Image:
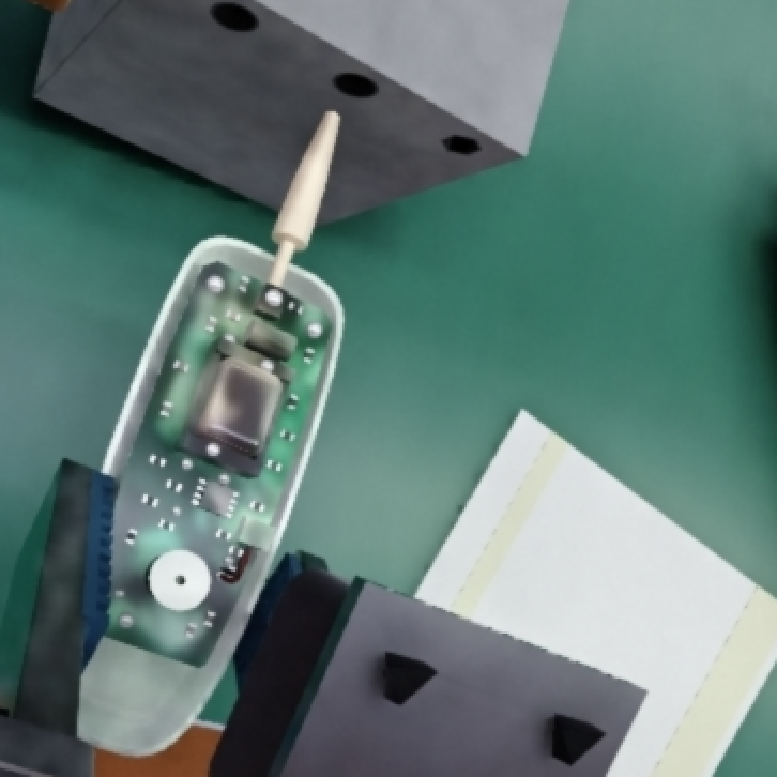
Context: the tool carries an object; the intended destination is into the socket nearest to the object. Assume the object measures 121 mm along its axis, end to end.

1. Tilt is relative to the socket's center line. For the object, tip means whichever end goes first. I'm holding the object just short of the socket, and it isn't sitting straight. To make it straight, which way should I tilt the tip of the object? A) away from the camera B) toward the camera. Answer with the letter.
B
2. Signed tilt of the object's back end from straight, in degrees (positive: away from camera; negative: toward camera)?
-5°
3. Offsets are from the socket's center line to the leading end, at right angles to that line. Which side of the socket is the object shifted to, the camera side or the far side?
The camera side, 5.9 mm.
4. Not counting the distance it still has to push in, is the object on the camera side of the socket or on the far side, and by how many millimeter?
On the camera side, 5.9 mm.
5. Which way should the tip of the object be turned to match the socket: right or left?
Left
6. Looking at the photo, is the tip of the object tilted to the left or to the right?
To the right.
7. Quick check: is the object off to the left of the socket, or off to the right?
It's off to the left.
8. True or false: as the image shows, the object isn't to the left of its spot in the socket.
False
